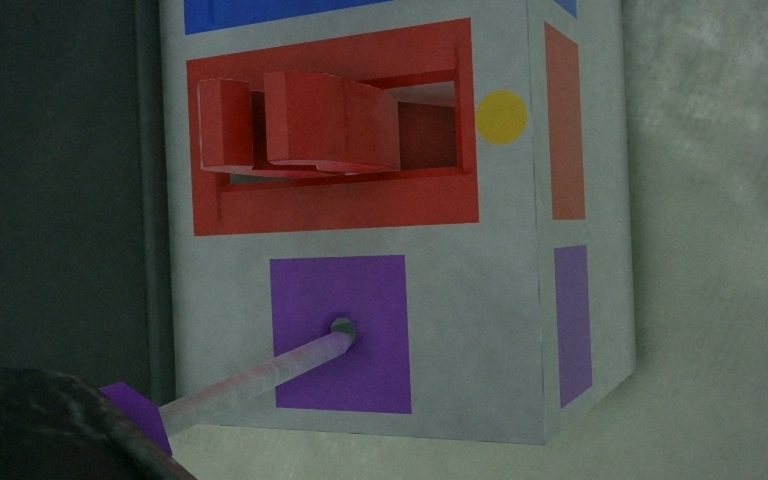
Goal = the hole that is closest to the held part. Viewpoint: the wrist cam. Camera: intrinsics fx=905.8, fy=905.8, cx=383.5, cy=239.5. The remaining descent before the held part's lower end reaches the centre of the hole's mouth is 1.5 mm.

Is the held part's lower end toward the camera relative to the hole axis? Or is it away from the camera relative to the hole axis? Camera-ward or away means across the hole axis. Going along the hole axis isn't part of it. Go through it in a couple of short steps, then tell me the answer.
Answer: Leading end at (346, 339), hole at (338, 334)
Gap along the axis ≈ 1.5 mm
Pushed straight in, it lands at (349, 338)
Its miss has a component of 10.5 px toward the camera
Scale that way ≈ 3.99 px/mm
Offset = 10.5 / 3.99 = 2.6 mm
=> toward
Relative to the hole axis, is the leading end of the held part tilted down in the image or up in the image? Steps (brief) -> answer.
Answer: Leading end at (346, 339)
50 mm back along its center line: (208, 402)
If it were straight, that would be at (207, 375)
The difference has a component of 26.8 px down in the image
At about 5.99 px/mm, that's 26.8 / 5.99 = 4.5 mm
Its tail end leans asin(4.5 / 50) = 5° that way, so its leading end points up in the image
=> up
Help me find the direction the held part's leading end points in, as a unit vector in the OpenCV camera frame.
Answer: [0.43, -0.12, 0.90]
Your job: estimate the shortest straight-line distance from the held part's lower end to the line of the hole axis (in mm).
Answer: 3.0 mm
